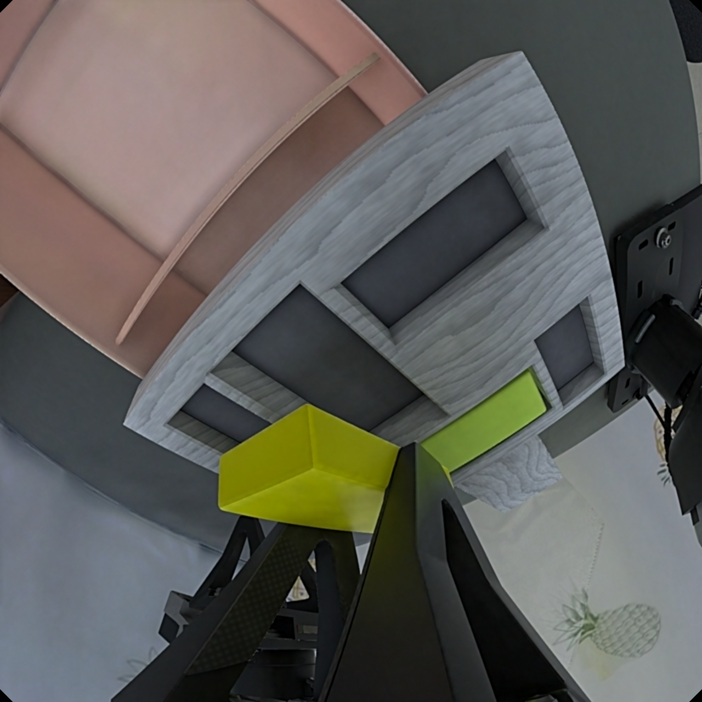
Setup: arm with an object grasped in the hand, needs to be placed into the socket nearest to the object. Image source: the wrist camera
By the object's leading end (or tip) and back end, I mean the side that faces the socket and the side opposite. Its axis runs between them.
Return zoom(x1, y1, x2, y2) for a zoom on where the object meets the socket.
zoom(150, 180, 540, 570)
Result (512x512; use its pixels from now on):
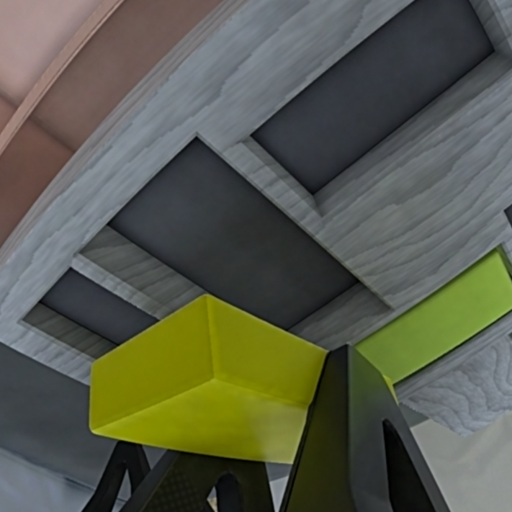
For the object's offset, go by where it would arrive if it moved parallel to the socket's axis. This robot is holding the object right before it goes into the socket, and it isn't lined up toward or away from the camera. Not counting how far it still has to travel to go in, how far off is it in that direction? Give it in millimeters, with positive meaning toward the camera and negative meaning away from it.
-9.7 mm
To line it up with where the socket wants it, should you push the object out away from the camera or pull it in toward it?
Pull in
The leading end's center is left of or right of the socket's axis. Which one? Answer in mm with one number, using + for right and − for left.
-1.3
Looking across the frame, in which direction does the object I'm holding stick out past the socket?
To the left.
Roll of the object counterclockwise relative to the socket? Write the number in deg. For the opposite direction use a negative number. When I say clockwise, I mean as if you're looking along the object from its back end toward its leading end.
0
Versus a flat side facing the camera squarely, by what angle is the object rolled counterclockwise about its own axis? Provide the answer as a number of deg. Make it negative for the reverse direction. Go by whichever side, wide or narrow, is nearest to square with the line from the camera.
36
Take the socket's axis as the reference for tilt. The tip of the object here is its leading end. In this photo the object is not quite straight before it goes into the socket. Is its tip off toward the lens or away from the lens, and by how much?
Toward the lens, 10°
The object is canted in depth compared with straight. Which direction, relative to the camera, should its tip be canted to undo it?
Away from the camera
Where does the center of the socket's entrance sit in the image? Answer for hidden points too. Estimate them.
(253,289)
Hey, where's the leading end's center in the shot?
(262,375)
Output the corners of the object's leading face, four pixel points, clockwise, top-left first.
(88,360), (205,287), (391,376), (291,417)
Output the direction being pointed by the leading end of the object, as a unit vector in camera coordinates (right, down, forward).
[-0.15, -0.73, 0.67]
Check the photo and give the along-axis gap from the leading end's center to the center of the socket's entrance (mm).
13.7
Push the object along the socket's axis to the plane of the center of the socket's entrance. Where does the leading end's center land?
(253,321)
